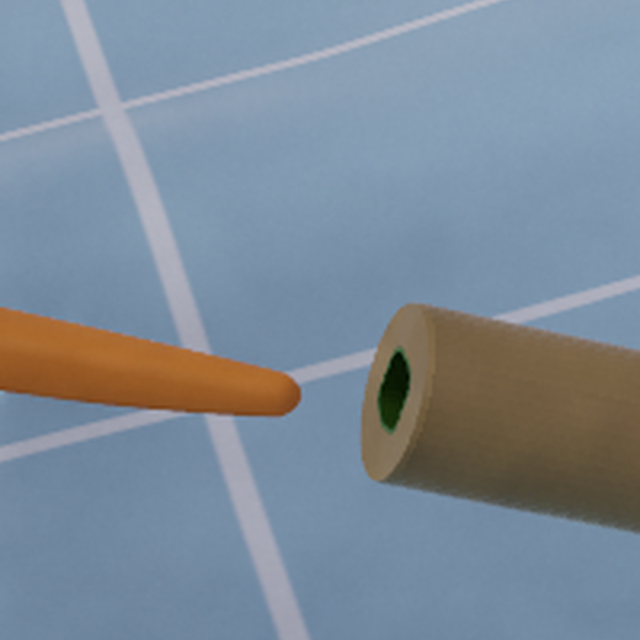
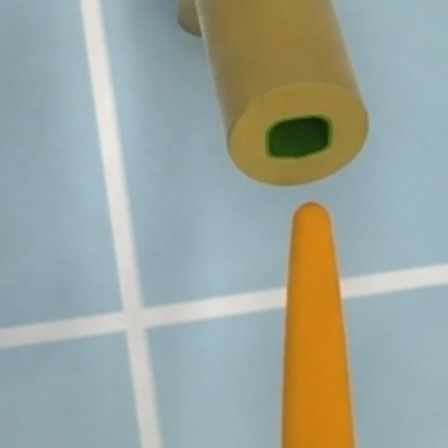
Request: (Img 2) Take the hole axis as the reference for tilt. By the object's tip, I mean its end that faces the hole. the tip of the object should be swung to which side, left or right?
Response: left
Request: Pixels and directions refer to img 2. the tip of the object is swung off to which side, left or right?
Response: right
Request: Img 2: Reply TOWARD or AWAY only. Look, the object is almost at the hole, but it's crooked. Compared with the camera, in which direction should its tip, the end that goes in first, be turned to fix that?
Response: AWAY
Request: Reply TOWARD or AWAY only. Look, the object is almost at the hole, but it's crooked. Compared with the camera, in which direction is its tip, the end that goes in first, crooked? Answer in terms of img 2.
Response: TOWARD
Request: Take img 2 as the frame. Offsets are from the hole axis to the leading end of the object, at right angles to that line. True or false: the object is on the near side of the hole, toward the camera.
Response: False
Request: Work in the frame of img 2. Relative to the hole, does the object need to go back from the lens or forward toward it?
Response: Forward toward the lens, 2 mm.
